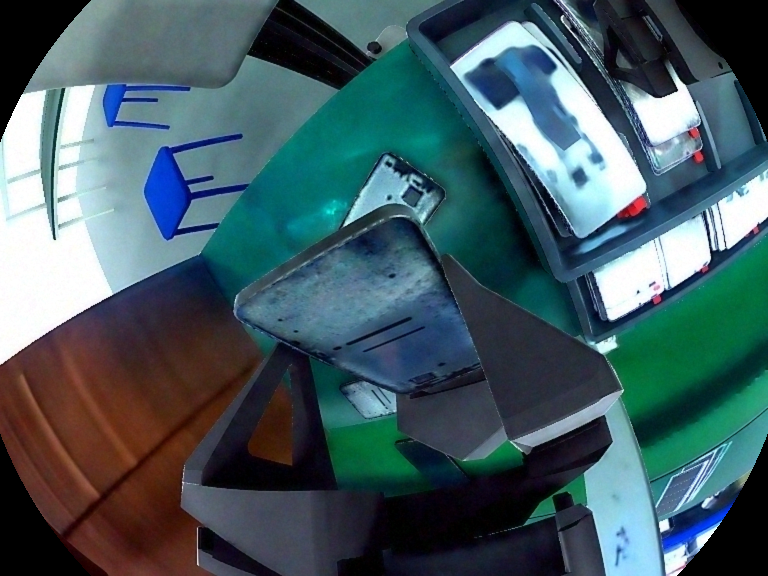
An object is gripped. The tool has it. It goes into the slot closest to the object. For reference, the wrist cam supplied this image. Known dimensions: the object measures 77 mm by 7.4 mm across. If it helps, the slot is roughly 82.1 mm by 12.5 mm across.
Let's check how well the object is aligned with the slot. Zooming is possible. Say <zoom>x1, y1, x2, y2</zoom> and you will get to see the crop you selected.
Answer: <zoom>190, 160, 590, 560</zoom>
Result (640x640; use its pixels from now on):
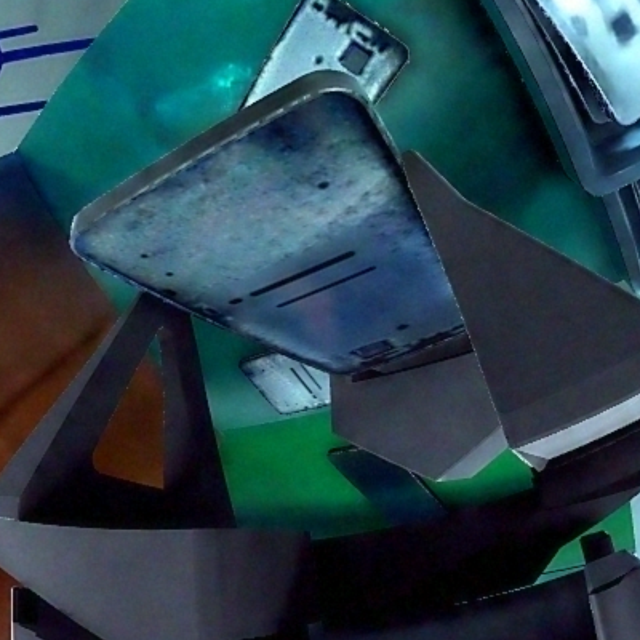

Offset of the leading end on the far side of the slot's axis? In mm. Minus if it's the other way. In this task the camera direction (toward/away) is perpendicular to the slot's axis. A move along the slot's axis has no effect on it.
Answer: 2.4

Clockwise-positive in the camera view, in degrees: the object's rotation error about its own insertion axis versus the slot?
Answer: -8°

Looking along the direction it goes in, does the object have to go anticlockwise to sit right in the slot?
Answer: No

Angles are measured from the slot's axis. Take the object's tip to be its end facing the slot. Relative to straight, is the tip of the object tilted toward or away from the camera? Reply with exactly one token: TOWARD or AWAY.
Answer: AWAY

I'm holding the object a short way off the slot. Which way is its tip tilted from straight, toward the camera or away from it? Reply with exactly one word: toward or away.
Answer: away

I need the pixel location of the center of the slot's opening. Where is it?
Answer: (420, 354)

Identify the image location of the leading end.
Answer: (410, 347)

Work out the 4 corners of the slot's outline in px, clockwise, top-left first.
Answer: (350, 361), (496, 319), (501, 343), (351, 383)

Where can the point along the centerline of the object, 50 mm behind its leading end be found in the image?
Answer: (375, 321)

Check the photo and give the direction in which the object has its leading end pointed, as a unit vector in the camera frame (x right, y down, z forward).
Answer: [0.46, 0.48, 0.75]

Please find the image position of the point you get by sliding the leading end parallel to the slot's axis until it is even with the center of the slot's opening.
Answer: (417, 351)

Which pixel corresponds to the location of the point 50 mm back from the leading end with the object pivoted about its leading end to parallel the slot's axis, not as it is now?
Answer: (356, 319)

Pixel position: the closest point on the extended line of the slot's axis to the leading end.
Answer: (413, 351)
